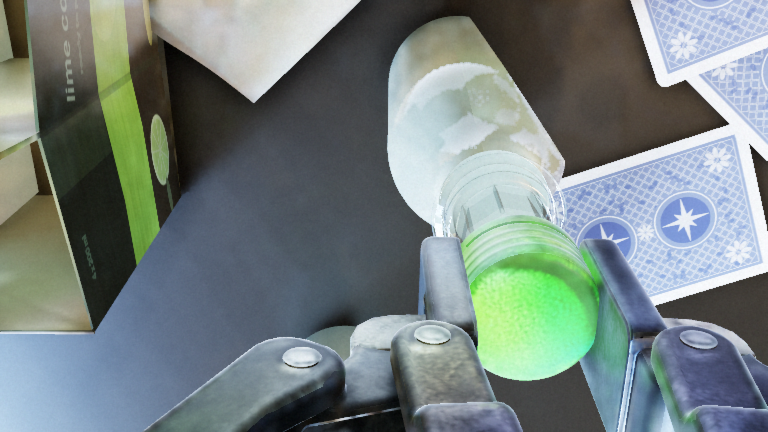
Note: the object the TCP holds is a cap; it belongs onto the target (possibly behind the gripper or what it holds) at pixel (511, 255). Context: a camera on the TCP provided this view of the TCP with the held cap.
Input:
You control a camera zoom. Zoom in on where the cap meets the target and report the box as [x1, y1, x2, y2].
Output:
[420, 160, 650, 390]
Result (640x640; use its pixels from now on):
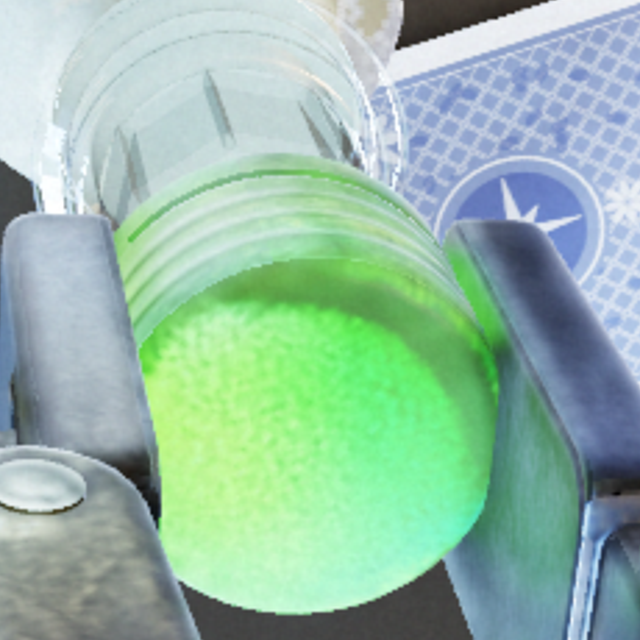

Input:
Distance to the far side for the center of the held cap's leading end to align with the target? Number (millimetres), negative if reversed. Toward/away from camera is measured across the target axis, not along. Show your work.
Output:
Leading end at (266, 325), target at (253, 266)
Gap along the axis ≈ 5.5 mm
Pushed straight on, it lands at (256, 292)
Its miss has a component of 26.1 px to the far side
Scale that way ≈ 12.93 px/mm
Offset = 26.1 / 12.93 = 2.0 mm
So: -2.0

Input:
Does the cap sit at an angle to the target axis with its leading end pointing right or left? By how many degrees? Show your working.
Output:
Leading end at (266, 325)
10 mm back along its center line: (289, 390)
If it were straight, that would be at (287, 389)
The difference has a component of 1.6 px right
At about 15.54 px/mm, that's 1.6 / 15.54 = 0.1 mm
Its rear end leans asin(0.1 / 10) = 1° that way, so its leading end points left
So: left, 1 deg

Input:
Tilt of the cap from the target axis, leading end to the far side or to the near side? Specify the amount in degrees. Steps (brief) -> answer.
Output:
If it were straight, the cap would be seen about 26° from end-on
It's seen about 27° from end-on
Its rear end leans 27 - 26 = 1° to the far side, so its leading end points to the near side
So: near side, 1 deg

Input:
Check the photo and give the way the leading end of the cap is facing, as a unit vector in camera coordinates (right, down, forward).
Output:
[-0.01, -0.36, 0.93]

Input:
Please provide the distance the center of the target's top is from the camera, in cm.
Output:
17.5 cm
